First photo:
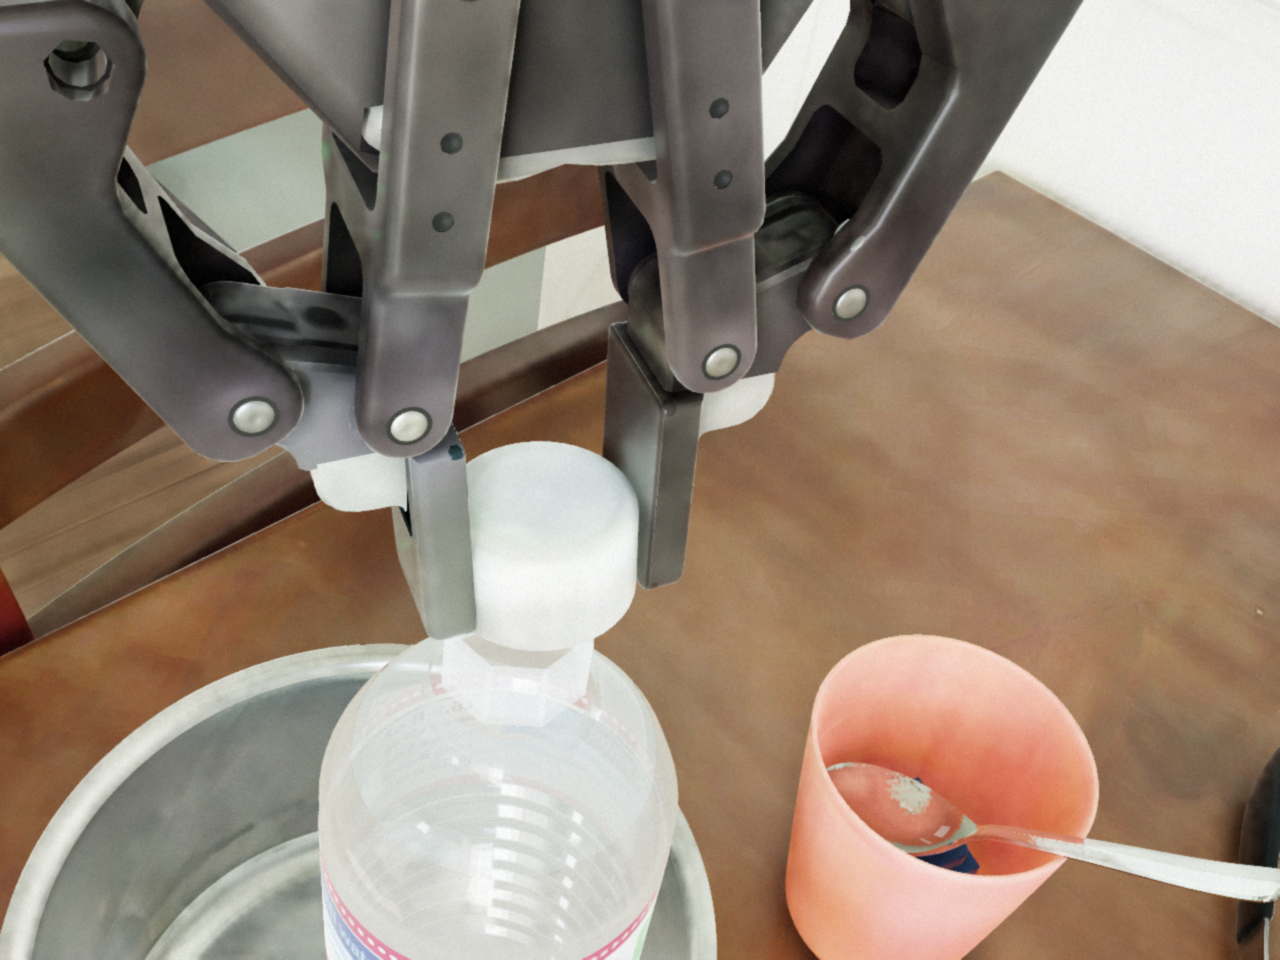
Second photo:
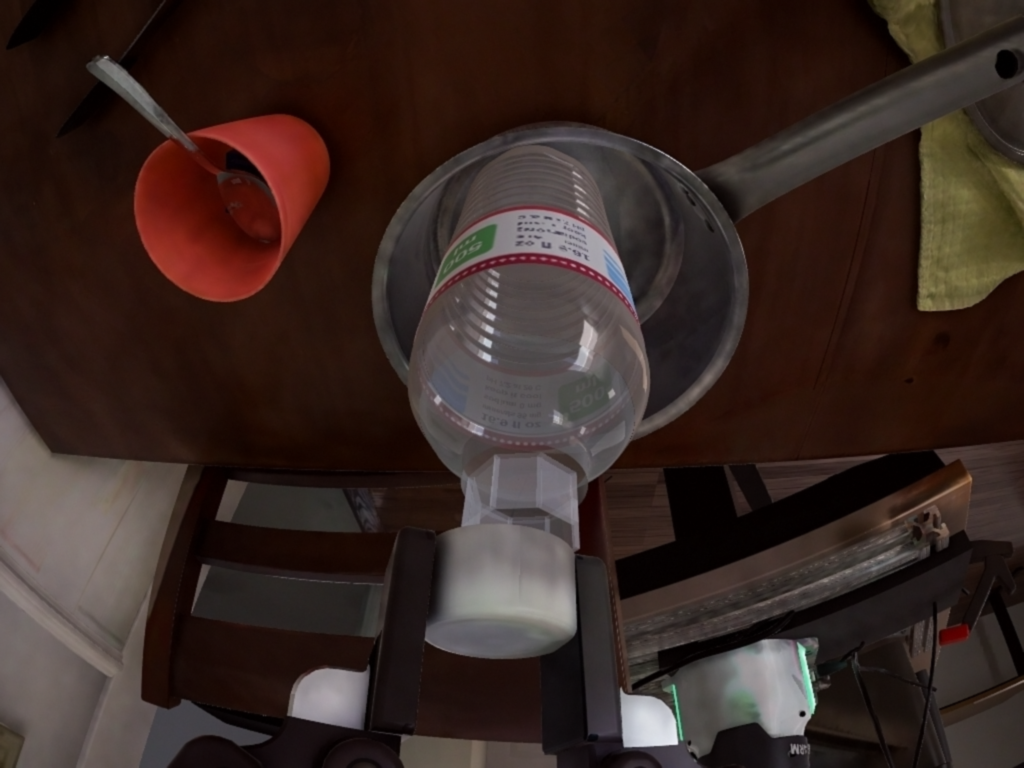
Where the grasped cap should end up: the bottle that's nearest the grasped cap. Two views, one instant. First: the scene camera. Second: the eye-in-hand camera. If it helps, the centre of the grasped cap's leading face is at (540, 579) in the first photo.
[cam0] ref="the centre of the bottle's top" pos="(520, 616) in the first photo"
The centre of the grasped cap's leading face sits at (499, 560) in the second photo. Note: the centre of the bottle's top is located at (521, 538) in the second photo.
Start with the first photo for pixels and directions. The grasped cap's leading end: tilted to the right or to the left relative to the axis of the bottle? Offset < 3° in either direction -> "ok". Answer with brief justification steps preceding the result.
Leading end at (540, 579)
10 mm back along its center line: (540, 533)
If it were straight, that would be at (545, 535)
The difference has a component of 5.6 px to the left
At about 6.65 px/mm, that's 5.6 / 6.65 = 0.8 mm
Its tail end leans asin(0.8 / 10) = 5° that way, so its leading end points to the right
Answer: right
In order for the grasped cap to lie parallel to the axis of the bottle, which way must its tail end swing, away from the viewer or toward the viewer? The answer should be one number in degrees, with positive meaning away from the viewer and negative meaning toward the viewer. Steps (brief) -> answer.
Leading end at (540, 579)
10 mm back along its center line: (540, 533)
If it were straight, that would be at (545, 535)
The difference has a component of 2.1 px away from the viewer
At about 4.78 px/mm, that's 2.1 / 4.78 = 0.4 mm
Its tail end leans asin(0.4 / 10) = 2° that way, so its leading end points toward the viewer
Answer: -2
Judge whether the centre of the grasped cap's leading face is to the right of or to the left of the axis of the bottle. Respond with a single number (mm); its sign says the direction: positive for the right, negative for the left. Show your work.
Leading end at (540, 579), bottle at (520, 616)
Gap along the axis ≈ 4.6 mm
Pushed straight on, it lands at (537, 599)
Its miss has a component of 14.8 px to the right
Scale that way ≈ 6.38 px/mm
Offset = 14.8 / 6.38 = 2.3 mm
Answer: 2.3
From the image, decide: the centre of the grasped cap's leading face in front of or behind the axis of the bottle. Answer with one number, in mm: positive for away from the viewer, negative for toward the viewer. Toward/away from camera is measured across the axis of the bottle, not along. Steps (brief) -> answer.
The first photo: leading end at (540, 579), bottle at (520, 616)
The second photo: leading end at (499, 560), bottle at (521, 538)
Let g be the gap along the axis, d the offset away from the first photo's camera, and s the offset to the right in the first photo
s ≈ 2.3 mm
In the first photo it looks 5.9 mm out along the axis: 0.65 g + 0.76 d - 0.01 s = 5.9
In the second photo it looks -4.3 mm across the axis (right is positive): -0.66 d - 0.76 s = -4.3
Solving: g = 4.6 mm, d = 3.9 mm
Answer: 3.9
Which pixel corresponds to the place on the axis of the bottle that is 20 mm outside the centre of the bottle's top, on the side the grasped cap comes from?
(530, 527)
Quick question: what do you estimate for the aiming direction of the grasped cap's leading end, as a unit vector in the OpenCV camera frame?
[-0.05, 0.76, 0.65]
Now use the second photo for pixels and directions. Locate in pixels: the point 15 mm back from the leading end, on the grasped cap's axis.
(496, 631)
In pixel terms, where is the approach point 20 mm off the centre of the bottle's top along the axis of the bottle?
(517, 628)
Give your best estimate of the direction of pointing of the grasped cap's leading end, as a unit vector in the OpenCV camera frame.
[0.01, -0.70, 0.71]
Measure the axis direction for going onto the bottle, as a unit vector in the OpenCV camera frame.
[0.05, -0.63, 0.77]
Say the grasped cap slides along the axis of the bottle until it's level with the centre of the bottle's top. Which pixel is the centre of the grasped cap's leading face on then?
(500, 541)
